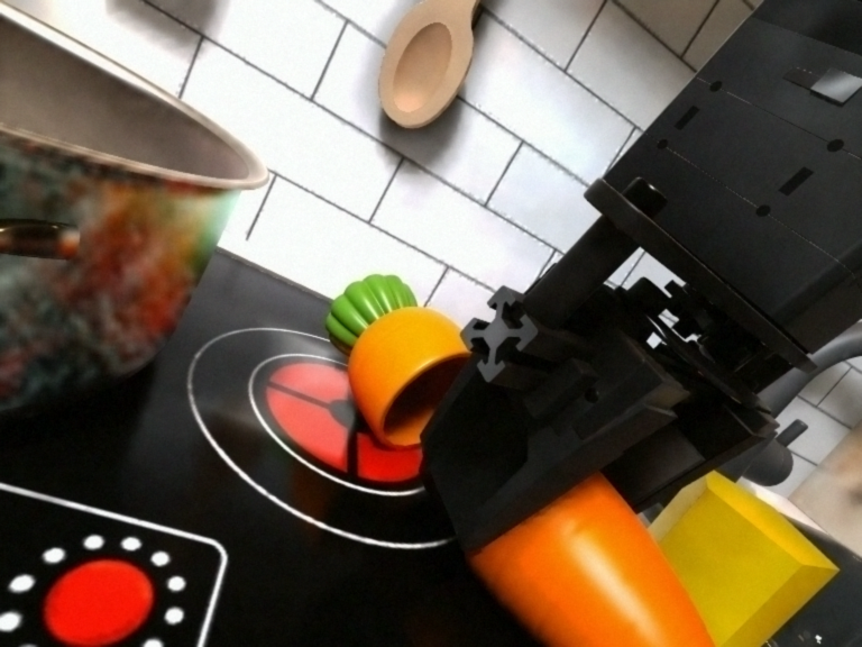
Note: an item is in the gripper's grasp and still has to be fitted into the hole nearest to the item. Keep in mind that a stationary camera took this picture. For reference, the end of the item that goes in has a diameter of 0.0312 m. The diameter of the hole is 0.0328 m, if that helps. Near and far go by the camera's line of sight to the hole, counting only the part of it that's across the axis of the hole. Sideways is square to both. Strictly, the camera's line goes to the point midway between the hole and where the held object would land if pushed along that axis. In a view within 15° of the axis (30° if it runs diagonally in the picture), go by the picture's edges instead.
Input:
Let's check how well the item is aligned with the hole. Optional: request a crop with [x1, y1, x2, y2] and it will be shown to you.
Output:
[240, 190, 680, 630]
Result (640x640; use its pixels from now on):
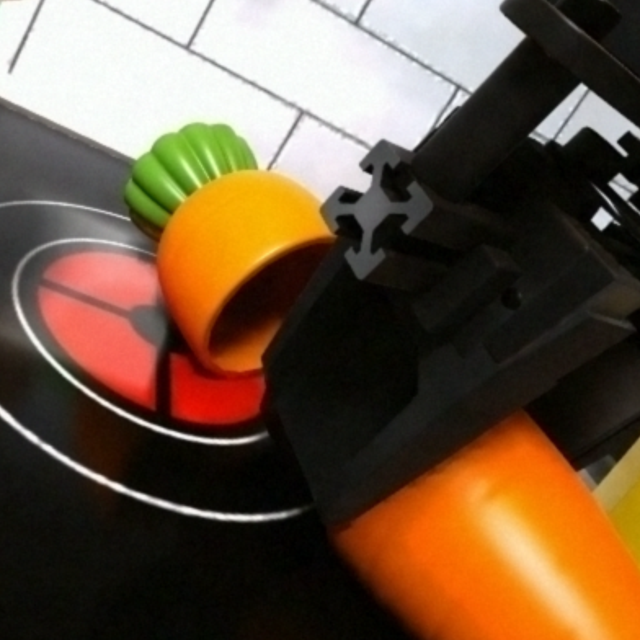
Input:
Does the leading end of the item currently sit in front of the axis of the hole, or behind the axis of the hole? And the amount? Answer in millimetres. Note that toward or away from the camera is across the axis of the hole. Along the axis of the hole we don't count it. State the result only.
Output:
behind, 4.3 mm
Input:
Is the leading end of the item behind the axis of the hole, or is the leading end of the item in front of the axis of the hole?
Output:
behind
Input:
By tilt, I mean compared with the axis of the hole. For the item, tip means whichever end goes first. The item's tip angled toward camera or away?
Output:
away
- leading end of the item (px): [335, 372]
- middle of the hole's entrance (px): [286, 309]
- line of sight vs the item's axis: 58°
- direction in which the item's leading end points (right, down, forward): [-0.52, -0.47, 0.71]
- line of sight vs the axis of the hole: 62°
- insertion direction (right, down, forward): [-0.52, -0.62, 0.59]
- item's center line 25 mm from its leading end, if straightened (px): [424, 491]
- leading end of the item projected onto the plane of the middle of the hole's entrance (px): [293, 317]
